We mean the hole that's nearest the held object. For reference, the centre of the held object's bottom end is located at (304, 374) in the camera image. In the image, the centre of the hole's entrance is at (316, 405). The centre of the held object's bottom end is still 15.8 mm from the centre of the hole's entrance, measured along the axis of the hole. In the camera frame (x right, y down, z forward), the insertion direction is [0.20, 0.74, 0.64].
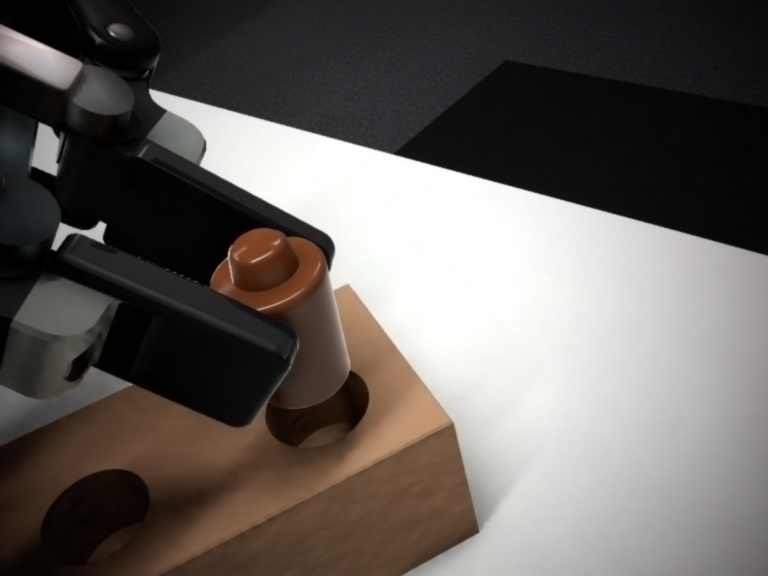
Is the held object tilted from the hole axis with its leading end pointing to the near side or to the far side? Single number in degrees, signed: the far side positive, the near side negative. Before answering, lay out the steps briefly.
If it were straight, the held object would be seen about 47° from end-on
It's seen about 48° from end-on
Its back end leans 48 - 47 = 1° to the far side, so its leading end points to the near side
Answer: -1

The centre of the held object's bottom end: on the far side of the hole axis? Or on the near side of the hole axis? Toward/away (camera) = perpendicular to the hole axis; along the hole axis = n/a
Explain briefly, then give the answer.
Leading end at (304, 374), hole at (316, 405)
Gap along the axis ≈ 15.8 mm
Pushed straight in, it lands at (326, 430)
Its miss has a component of 27.4 px to the near side
Scale that way ≈ 3.75 px/mm
Offset = 27.4 / 3.75 = 7.3 mm
Answer: Near side

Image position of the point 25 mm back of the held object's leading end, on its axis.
(264, 266)

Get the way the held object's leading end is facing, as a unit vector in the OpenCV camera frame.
[0.20, 0.76, 0.62]

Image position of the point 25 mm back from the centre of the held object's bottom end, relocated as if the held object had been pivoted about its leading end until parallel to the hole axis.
(264, 269)

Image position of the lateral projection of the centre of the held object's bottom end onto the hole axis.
(295, 349)
